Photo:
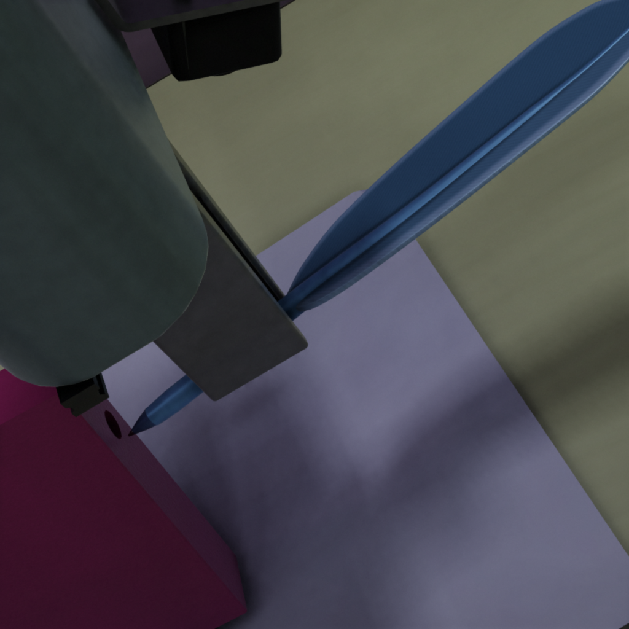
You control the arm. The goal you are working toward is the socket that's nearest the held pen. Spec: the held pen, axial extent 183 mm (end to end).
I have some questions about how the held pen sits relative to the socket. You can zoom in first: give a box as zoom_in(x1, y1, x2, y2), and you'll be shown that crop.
zoom_in(80, 360, 240, 520)
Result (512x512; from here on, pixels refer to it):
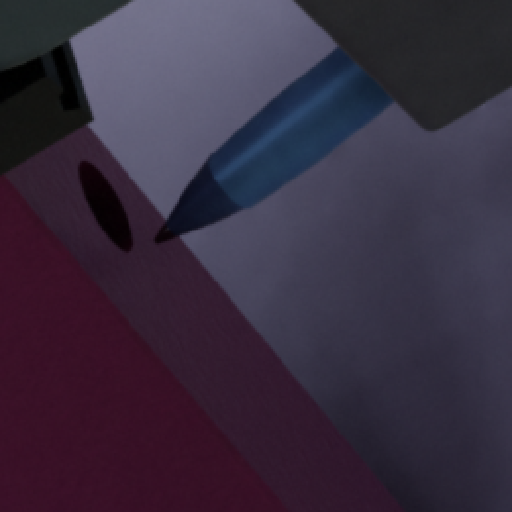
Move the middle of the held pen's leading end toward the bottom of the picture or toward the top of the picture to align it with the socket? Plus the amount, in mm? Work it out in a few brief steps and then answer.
Leading end at [155, 241], socket at [106, 206]
Gap along the axis ≈ 2.6 mm
Pushed straight in, it lands at [130, 255]
Its miss has a component of 54.7 px toward the bottom of the picture
Scale that way ≈ 11.47 px/mm
Offset = 54.7 / 11.47 = 4.8 mm
=> Up, 4.8 mm
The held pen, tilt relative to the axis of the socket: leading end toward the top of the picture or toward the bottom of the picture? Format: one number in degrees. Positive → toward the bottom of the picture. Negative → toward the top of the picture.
+10
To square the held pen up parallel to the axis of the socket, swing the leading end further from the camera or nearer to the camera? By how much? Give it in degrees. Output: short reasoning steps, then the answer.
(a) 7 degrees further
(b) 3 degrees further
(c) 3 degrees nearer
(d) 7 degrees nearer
If it were straight, the held pen would be seen about 74° from end-on
It's seen about 67° from end-on
Its back end leans 74 - 67 = 7° nearer to the camera, so its leading end points further from the camera
=> d
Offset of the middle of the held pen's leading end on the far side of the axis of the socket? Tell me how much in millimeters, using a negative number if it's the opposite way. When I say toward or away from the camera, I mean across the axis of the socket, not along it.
-0.4
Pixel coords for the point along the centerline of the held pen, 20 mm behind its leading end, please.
[325, 104]
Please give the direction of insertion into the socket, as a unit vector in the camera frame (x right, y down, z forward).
[-0.88, 0.47, 0.11]
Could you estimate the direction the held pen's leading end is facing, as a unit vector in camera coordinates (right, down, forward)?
[-0.76, 0.61, 0.22]
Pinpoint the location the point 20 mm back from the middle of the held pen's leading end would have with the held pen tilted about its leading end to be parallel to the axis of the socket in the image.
[354, 135]
